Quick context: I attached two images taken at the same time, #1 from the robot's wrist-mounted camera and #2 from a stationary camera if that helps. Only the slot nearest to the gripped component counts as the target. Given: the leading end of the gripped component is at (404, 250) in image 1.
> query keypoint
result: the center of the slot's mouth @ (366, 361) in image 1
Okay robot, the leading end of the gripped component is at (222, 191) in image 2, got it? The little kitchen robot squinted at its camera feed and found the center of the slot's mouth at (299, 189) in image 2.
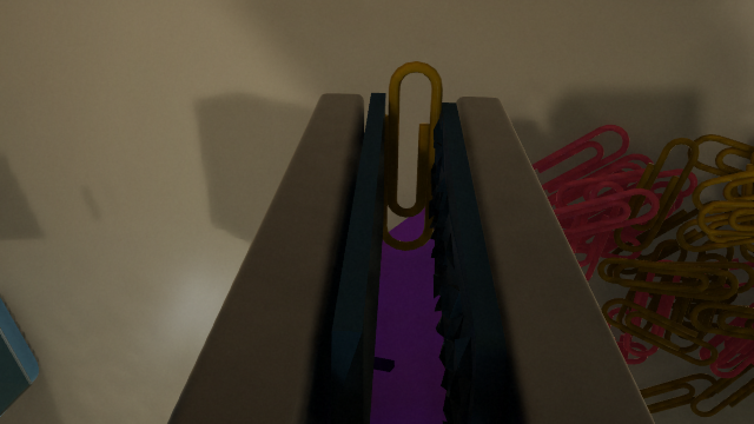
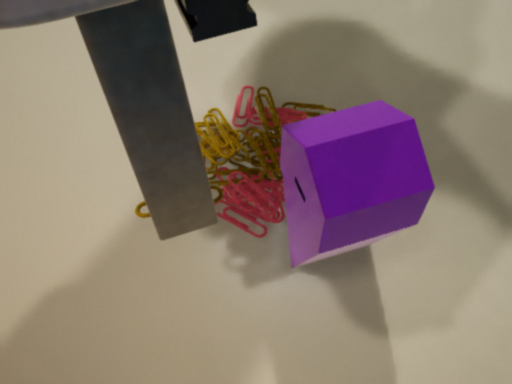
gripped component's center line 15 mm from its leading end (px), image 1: (407, 162)
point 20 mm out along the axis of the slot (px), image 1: (364, 267)
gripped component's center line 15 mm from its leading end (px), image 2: (179, 202)
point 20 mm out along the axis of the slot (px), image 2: (243, 205)
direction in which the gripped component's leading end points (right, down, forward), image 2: [0.95, -0.24, 0.18]
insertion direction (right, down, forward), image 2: [0.95, -0.26, 0.17]
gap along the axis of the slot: 25 mm
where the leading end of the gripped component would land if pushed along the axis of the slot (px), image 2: (293, 172)
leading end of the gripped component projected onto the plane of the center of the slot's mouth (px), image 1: (402, 372)
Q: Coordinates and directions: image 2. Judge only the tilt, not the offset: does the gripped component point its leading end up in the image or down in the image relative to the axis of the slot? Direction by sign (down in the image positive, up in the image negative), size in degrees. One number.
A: 1.2
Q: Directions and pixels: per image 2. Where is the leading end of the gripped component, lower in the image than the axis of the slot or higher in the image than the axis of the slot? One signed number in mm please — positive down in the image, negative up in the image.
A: -6
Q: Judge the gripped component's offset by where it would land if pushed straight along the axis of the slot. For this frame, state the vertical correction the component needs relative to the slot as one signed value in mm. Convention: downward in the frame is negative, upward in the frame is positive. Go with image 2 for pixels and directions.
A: -6 mm
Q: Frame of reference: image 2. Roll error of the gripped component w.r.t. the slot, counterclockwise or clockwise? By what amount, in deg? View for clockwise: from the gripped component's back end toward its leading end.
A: 11.4° counterclockwise
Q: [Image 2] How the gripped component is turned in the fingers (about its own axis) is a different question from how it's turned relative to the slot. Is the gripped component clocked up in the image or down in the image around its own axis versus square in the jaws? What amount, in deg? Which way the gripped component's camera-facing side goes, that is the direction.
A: 1.8° down
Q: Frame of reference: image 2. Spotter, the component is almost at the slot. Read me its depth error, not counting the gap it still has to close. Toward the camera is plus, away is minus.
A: -3 mm
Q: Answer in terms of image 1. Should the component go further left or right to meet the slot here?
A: left
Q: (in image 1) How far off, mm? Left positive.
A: -6 mm
